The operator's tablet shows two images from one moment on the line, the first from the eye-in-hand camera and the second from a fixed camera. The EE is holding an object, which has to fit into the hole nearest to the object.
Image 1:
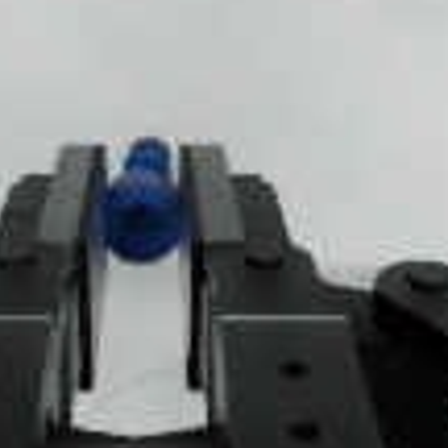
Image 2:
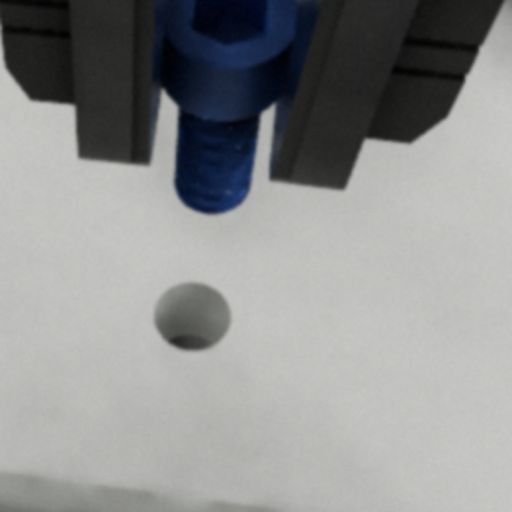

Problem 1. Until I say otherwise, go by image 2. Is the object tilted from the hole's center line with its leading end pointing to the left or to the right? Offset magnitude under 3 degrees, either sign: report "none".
none
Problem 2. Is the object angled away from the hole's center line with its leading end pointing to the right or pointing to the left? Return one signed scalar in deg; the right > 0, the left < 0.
-0.7
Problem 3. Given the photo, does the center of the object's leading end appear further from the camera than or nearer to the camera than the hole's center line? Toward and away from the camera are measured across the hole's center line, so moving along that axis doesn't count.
Further
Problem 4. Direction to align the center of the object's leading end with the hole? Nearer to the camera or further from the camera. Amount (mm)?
Nearer, 5.6 mm
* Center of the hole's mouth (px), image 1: (148, 160)
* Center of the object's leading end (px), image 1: (148, 166)
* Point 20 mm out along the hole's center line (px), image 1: (142, 196)
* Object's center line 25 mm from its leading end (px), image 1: (142, 217)
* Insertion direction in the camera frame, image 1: [0.05, -0.29, 0.95]
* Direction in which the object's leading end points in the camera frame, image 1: [0.04, -0.28, 0.96]
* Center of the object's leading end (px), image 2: (212, 185)
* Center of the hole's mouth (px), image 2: (192, 315)
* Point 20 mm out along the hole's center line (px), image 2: (197, 229)
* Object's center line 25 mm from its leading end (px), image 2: (227, 36)
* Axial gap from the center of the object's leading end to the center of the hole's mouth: 20.2 mm
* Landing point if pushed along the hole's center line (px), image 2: (205, 275)
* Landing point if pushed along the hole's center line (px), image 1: (153, 132)
